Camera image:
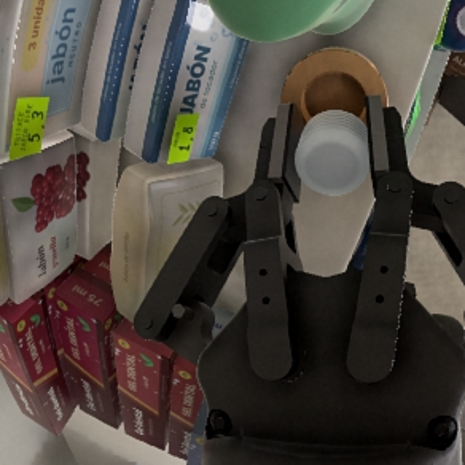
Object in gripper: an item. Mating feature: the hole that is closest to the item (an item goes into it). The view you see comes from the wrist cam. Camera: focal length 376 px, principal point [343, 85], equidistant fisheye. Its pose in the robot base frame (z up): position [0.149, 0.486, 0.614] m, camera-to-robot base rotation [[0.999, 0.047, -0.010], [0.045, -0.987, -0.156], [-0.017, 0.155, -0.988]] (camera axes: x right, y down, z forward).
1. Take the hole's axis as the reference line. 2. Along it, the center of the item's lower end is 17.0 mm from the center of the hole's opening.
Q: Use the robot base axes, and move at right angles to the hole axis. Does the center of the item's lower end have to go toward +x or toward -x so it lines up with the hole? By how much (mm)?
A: 2.1 mm -x
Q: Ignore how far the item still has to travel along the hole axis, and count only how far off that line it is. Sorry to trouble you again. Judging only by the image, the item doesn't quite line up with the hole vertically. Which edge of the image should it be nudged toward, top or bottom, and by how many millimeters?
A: Top, 13.7 mm
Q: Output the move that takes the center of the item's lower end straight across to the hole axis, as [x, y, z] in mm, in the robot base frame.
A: [-2.1, 13.6, 0.0]
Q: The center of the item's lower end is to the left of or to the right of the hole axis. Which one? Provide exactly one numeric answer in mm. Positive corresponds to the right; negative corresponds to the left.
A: 1.5
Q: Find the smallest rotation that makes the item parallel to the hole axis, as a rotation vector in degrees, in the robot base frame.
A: [-6, 2, 0]
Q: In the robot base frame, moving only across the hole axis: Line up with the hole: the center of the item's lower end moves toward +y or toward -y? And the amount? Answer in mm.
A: 13.6 mm +y
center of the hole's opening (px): [333, 103]
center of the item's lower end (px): [335, 142]
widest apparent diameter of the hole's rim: 66 px
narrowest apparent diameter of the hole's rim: 64 px
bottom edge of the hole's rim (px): [334, 135]
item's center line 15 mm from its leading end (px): [332, 157]
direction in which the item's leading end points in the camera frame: [0.06, -0.26, 0.96]
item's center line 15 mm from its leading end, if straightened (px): [334, 153]
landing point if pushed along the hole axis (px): [337, 131]
